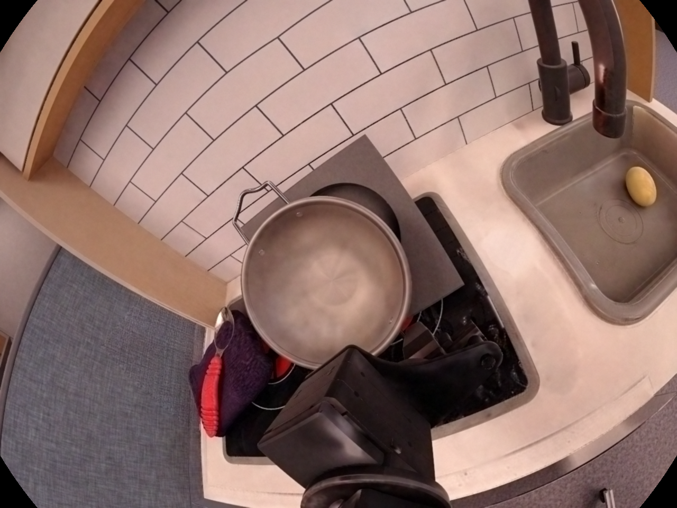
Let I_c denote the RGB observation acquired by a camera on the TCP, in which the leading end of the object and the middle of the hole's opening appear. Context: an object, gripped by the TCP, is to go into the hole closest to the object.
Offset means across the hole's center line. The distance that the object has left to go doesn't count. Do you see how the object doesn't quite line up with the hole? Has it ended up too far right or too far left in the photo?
It's ended up too far left.

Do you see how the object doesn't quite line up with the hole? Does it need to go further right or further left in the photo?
It needs to go further right.

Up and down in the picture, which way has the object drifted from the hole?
Down

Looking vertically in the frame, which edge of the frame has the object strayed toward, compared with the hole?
The bottom edge
